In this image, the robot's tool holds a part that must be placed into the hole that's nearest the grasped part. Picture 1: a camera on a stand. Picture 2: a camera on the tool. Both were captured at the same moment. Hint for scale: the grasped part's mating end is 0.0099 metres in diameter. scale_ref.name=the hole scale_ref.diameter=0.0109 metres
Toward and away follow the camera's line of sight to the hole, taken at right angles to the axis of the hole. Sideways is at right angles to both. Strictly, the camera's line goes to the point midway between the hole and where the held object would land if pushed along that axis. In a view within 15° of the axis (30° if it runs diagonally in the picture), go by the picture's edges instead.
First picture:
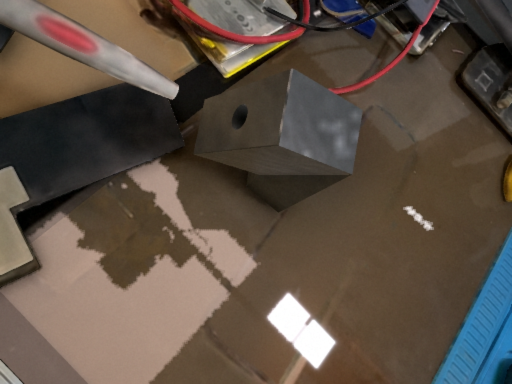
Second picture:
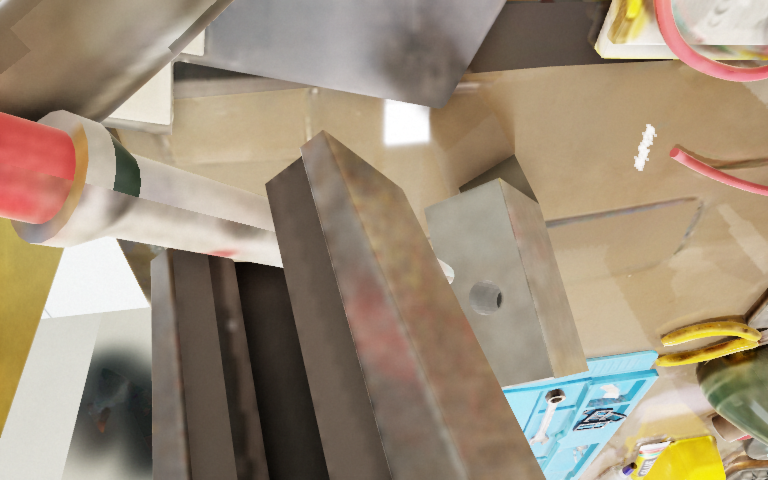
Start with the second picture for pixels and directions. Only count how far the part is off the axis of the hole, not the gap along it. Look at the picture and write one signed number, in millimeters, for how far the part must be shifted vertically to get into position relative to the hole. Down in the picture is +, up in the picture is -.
+4.2 mm
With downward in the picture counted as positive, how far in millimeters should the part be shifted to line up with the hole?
+4.2 mm
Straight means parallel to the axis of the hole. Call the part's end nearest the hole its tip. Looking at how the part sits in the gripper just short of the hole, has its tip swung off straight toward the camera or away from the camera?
Its tip has swung 4° away from the camera.
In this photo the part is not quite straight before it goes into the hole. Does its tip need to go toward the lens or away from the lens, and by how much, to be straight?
Toward the lens, 4°
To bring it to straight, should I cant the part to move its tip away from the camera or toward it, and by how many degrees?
Tip toward the camera, 4°
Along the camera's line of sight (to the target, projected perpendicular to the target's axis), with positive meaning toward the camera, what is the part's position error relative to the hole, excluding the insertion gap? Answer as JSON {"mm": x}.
{"mm": -1.3}
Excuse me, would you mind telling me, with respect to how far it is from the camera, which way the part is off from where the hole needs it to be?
Too far from the camera
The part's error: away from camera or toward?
Away from the camera.
